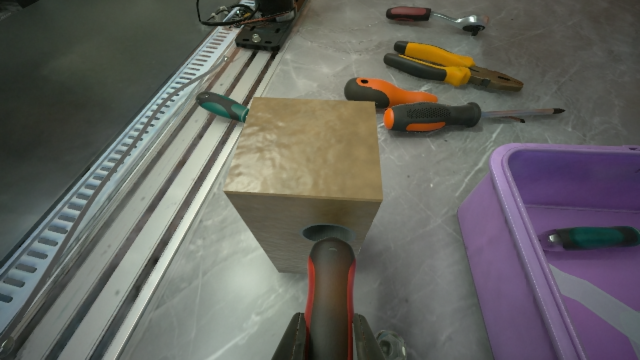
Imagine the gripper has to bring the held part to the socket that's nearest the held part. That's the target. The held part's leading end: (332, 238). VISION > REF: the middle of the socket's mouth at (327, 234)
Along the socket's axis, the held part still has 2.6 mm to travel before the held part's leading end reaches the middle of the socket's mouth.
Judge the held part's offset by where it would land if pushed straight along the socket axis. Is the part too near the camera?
Yes
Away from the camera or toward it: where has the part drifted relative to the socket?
Toward it
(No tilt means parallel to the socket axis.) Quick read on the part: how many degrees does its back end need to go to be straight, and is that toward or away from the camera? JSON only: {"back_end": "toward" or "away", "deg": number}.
{"back_end": "toward", "deg": 6.3}
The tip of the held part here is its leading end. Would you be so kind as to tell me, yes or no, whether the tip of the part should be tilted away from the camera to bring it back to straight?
Yes
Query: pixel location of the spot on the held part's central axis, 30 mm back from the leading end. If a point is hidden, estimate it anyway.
(329, 318)
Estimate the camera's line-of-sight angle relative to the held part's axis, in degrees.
77.2°
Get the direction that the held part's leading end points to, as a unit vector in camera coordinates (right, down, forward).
[0.07, -0.89, 0.44]
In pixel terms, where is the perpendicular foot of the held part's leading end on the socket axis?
(327, 240)
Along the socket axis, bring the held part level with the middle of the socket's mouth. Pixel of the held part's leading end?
(333, 233)
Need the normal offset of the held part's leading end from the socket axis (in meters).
0.0033 m
